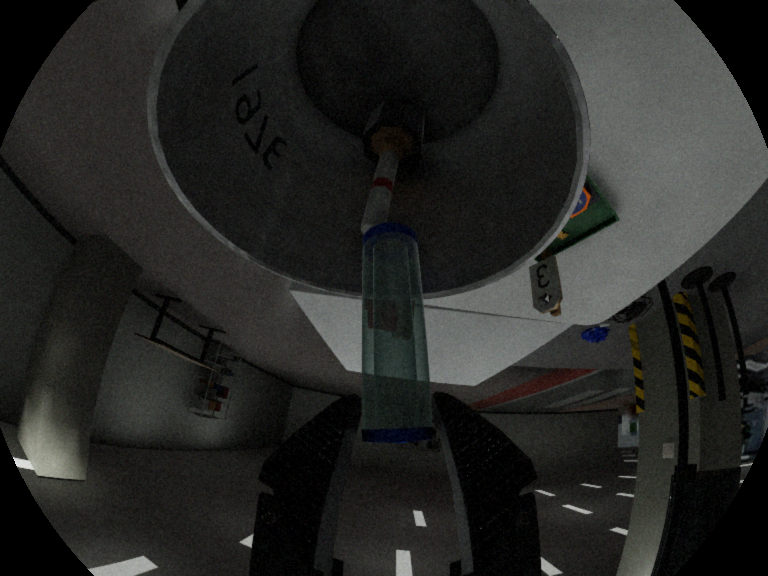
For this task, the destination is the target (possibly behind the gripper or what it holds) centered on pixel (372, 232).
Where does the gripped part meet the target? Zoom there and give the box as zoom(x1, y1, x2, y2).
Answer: zoom(310, 200, 430, 320)
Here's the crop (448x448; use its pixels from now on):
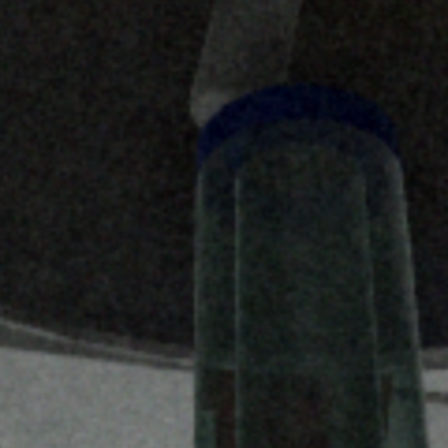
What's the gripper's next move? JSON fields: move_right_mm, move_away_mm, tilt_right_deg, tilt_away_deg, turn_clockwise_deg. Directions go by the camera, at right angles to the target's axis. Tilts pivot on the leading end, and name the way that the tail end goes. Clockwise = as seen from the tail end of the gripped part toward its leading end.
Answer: {"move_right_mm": -9.9, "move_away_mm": 0.2, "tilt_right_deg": -10, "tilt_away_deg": 2, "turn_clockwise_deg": 0}
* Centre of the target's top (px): [231, 119]
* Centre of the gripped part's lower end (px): [298, 149]
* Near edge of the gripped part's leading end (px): [314, 82]
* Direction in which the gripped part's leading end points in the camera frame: [-0.02, -0.88, 0.47]
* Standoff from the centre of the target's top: 0.0030 m
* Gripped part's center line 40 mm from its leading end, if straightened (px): [251, 412]
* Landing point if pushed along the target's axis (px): [301, 132]
